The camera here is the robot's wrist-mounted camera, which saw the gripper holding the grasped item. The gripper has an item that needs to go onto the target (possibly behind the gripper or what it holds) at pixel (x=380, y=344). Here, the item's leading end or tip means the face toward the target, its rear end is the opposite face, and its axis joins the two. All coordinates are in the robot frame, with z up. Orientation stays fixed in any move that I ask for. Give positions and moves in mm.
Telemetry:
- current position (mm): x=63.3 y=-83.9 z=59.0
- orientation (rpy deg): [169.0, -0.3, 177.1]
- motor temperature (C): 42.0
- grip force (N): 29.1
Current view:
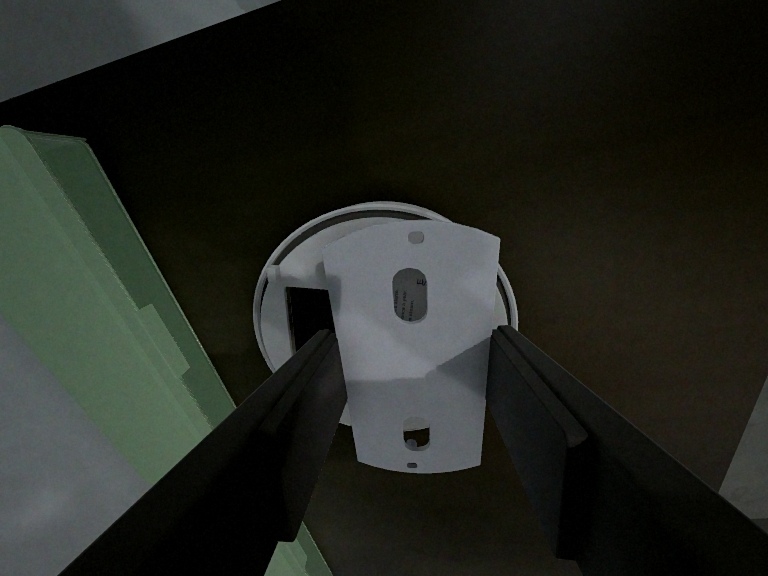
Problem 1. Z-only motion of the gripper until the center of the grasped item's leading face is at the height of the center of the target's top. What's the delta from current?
x=0.0 y=0.0 z=-16.3

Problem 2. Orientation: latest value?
[169.0, -0.3, 177.1]
